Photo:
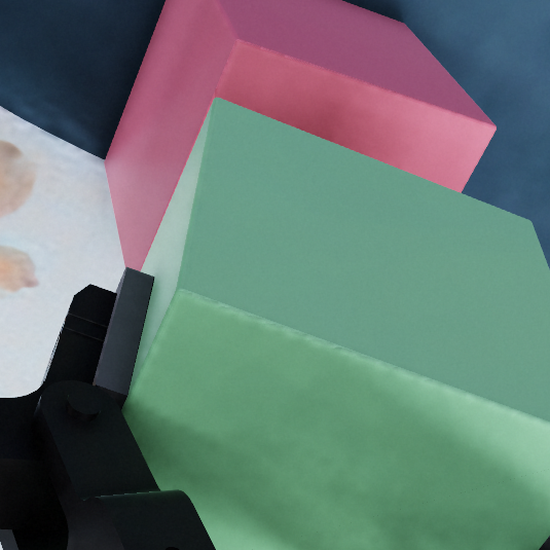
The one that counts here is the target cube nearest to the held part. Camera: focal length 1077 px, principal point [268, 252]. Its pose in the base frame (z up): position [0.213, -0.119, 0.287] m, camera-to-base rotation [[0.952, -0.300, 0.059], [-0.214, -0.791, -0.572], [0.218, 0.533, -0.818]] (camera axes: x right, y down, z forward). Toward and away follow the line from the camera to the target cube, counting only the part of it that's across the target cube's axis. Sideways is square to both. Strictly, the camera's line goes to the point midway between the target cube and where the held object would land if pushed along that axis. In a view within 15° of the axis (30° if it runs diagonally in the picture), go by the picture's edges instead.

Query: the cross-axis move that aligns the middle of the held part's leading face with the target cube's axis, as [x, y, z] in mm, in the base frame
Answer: [10.0, -3.2, 0.0]

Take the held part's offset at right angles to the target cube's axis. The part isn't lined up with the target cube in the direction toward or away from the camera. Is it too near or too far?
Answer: Too near

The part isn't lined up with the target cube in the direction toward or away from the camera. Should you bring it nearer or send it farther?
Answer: Farther

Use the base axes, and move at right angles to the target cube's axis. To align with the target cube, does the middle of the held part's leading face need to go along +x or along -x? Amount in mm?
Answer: +x, 10.0 mm

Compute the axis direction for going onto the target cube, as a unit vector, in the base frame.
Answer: [0.00, 0.00, -1.00]

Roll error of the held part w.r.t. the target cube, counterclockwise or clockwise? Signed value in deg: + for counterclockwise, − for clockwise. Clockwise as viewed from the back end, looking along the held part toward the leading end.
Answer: 1

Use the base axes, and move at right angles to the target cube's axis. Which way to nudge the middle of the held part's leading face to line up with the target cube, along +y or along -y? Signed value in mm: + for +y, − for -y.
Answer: -3.2

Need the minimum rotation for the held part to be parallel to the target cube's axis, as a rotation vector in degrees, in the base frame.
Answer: [5, 14, 0]

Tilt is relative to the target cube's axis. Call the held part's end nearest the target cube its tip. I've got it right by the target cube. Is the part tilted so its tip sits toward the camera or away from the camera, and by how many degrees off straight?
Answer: Tip away from the camera, 8°

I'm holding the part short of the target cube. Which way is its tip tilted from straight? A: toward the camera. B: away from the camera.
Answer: B

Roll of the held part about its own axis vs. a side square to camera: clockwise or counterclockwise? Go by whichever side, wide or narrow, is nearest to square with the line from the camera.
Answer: clockwise

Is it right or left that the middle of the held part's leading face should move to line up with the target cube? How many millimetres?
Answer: right, 9.3 mm

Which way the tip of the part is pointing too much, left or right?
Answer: It points too much to the right.
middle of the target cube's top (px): [313, 212]
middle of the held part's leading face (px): [306, 294]
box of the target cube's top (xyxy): [127, 37, 500, 352]
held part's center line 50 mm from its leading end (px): [306, 451]
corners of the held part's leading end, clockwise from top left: [215, 93], [532, 220], [381, 459], [101, 362]
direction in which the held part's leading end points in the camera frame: [0.03, -0.51, 0.86]
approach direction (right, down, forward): [-0.22, -0.53, 0.82]
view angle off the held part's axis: 33°
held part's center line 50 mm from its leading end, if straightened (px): [376, 454]
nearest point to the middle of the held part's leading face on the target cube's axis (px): [353, 292]
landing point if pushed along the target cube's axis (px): [271, 213]
